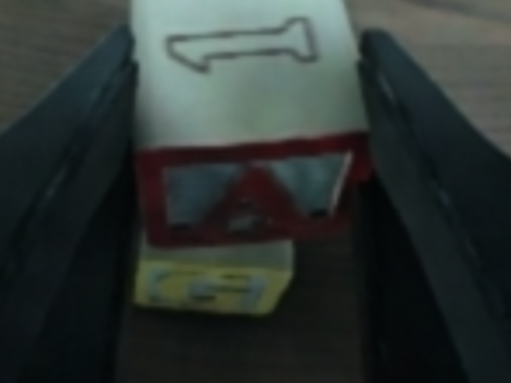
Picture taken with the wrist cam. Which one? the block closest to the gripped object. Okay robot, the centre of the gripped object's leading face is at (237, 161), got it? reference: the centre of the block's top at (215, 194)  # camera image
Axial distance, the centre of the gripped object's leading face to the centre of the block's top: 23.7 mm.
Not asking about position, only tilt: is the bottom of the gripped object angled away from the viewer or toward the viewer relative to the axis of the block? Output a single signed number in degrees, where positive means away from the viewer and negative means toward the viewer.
-1
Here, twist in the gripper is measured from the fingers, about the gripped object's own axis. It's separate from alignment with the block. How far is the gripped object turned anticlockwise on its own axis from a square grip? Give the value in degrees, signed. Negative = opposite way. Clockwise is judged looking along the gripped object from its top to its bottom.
8
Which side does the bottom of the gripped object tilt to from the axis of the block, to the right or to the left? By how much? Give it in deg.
4° right
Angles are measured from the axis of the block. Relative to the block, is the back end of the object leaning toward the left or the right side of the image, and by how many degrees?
Toward the left side, 4 degrees
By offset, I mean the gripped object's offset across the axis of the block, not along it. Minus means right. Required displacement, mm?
2 mm
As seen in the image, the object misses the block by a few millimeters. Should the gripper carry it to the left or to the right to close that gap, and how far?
To the left, 2 mm
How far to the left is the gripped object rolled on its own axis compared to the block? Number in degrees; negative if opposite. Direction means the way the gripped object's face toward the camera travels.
-8
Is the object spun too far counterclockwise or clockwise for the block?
Counterclockwise
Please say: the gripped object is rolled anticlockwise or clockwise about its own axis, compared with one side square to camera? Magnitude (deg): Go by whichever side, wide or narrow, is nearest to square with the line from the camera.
11° anticlockwise
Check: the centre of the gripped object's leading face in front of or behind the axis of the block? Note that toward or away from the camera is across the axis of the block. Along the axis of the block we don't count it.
in front
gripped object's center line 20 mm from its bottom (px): (243, 89)
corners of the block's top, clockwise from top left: (147, 121), (289, 134), (292, 272), (129, 259)
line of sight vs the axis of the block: 27°
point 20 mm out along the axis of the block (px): (226, 144)
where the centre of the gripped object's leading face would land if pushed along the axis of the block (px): (222, 219)
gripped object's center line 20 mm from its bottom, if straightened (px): (254, 92)
